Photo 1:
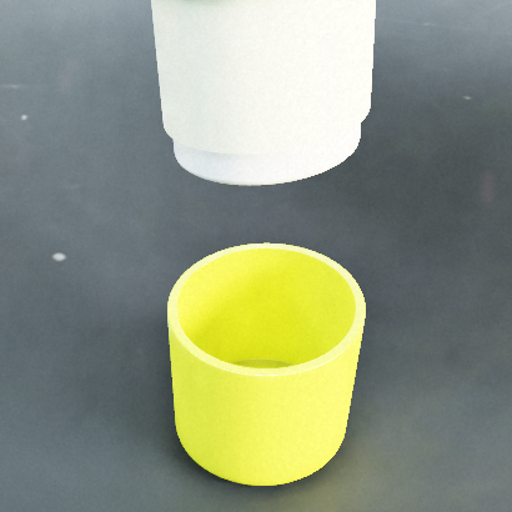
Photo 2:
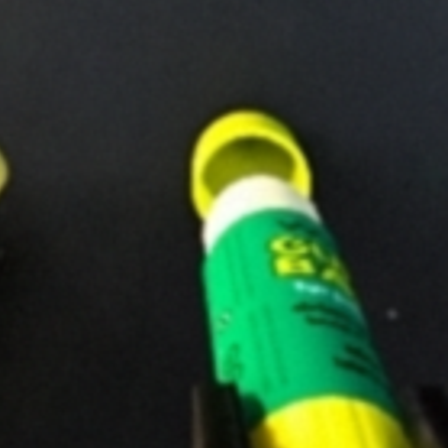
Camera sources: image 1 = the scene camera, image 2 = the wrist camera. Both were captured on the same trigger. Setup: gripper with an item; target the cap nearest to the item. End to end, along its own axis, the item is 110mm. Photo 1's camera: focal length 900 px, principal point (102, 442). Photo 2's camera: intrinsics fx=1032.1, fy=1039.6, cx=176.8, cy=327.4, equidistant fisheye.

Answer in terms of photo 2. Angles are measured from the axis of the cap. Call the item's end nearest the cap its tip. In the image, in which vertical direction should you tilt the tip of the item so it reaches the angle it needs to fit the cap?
Down
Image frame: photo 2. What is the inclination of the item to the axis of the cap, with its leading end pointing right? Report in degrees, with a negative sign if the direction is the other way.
-4
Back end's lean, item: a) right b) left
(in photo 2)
a
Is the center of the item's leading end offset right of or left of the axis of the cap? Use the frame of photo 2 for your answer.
Right
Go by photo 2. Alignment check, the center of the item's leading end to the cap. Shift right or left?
Left
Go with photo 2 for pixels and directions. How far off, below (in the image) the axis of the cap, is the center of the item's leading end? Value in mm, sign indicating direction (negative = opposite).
3
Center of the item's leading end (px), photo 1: (265, 146)
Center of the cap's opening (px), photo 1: (265, 304)
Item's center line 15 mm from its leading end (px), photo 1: (262, 31)
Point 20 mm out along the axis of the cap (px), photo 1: (270, 197)
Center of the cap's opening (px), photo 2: (251, 186)
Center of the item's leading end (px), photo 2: (260, 223)
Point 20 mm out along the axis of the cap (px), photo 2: (254, 205)
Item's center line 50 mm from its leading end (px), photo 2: (287, 332)
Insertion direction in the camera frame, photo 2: [0.03, -0.36, 0.93]
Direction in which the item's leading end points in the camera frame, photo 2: [-0.04, -0.51, 0.86]
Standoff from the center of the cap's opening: 26 mm
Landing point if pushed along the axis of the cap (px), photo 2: (254, 196)
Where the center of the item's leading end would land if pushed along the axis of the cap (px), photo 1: (259, 293)
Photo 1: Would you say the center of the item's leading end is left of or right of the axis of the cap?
Left
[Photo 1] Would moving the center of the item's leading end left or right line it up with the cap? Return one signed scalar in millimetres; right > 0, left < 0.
1
